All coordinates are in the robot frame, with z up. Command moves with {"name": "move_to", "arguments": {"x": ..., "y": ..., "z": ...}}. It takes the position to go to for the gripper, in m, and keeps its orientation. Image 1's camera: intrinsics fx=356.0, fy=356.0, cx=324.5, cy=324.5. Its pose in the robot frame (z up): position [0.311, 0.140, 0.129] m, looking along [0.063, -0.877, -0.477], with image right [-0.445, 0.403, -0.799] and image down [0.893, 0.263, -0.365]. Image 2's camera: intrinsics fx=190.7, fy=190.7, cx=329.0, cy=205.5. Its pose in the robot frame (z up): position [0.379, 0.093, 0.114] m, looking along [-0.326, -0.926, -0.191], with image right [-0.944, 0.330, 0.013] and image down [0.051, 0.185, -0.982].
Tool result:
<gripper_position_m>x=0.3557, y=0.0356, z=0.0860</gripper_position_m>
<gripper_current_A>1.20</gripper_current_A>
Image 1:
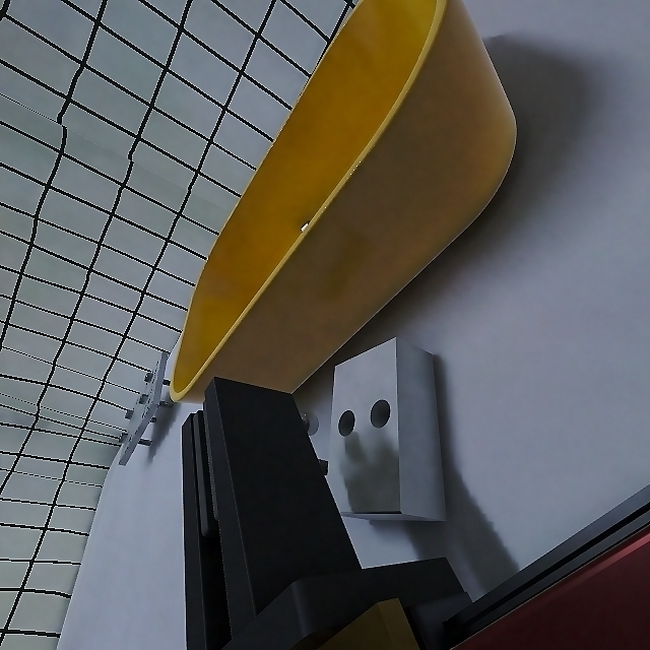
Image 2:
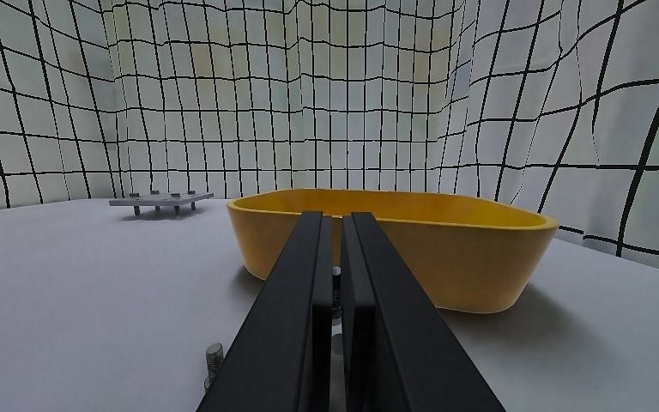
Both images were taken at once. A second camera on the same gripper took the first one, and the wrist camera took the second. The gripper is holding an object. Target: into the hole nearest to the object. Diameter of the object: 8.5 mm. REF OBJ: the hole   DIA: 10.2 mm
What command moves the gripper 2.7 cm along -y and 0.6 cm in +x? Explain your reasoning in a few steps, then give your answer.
Now at x=0.3557, y=0.0356, z=0.0860
Move by x=0.0060, y=-0.0270, z=0.0000
x: 0.3557 + 0.0060 = 0.3617
y: 0.0356 - 0.0270 = 0.0086
z: 0.0860 + 0.0000 = 0.0860
Answer: {"name": "move_to", "arguments": {"x": 0.3617, "y": 0.0086, "z": 0.0860}}

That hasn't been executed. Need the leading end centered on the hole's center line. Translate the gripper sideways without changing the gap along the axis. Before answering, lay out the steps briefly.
Now at x=0.3557, y=0.0356, z=0.0860
Move by x=-0.0039, y=-0.0007, z=0.0000
x: 0.3557 - 0.0039 = 0.3518
y: 0.0356 - 0.0007 = 0.0349
z: 0.0860 + 0.0000 = 0.0860
Answer: {"name": "move_to", "arguments": {"x": 0.3518, "y": 0.0349, "z": 0.0860}}

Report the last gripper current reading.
1.20 A
